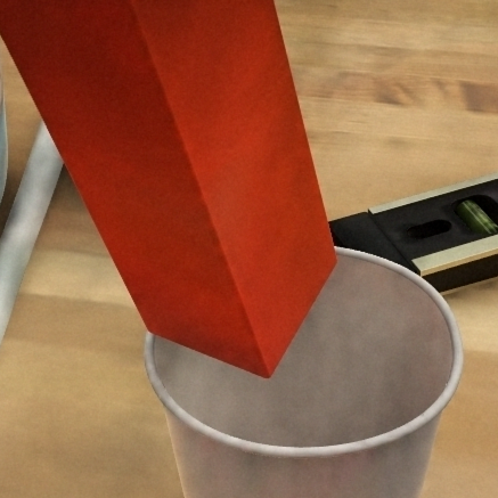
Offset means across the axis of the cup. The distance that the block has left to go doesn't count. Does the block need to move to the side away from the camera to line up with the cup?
No

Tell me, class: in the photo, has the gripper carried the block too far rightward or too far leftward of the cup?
It has carried it too far leftward.

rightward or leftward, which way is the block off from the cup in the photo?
leftward

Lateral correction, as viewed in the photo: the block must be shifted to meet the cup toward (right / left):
Right

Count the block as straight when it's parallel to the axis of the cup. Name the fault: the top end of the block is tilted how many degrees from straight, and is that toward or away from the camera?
18 degrees toward the camera

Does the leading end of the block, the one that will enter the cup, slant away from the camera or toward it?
away

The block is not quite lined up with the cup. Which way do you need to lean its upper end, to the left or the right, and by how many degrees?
To the right, 10°

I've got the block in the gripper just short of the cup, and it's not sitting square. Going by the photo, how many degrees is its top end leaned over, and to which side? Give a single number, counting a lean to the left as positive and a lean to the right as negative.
10°

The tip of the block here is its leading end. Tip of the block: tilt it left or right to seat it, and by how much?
Left by 10°
